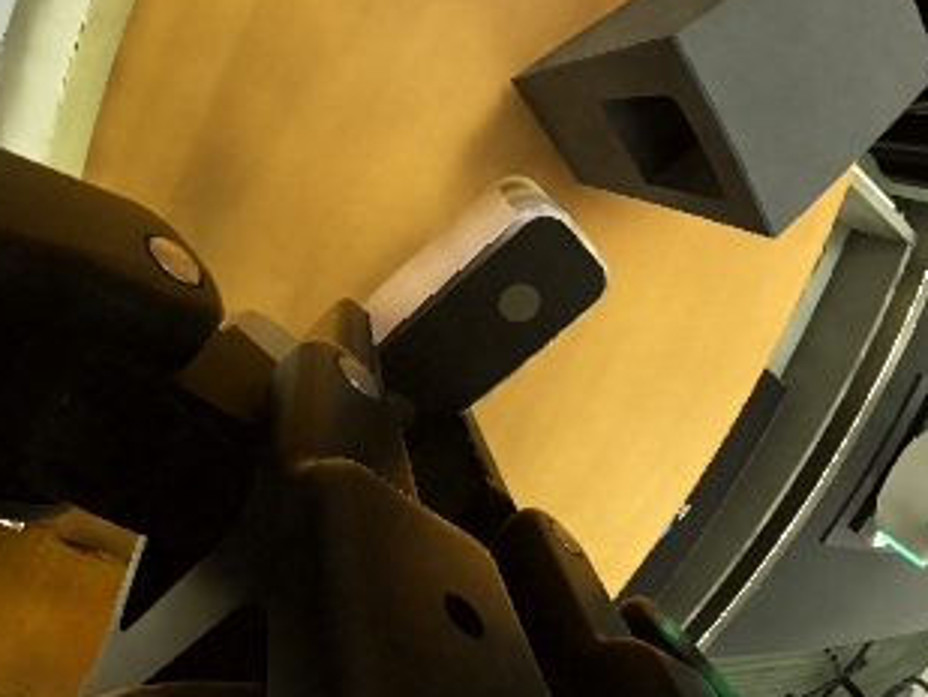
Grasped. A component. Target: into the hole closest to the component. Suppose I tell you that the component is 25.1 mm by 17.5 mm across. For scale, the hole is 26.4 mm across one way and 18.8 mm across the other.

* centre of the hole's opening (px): [658, 146]
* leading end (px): [567, 216]
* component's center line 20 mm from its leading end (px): [470, 302]
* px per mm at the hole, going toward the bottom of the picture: 6.1
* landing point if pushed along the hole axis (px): [663, 142]

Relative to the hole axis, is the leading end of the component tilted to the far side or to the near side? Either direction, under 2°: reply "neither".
near side

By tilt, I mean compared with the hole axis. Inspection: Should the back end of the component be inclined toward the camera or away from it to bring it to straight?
The back end should be inclined 11° toward the camera.

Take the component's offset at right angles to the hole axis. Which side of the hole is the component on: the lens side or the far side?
the lens side

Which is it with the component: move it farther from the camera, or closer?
Move it farther from the camera, 2.3 mm.

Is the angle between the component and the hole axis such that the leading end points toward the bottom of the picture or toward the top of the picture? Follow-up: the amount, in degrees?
4° up

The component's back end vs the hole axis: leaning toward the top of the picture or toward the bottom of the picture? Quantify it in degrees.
4° down

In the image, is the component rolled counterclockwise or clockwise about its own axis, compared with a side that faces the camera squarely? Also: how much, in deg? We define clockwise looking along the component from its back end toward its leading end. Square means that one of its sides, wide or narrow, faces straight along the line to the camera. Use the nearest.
20° clockwise
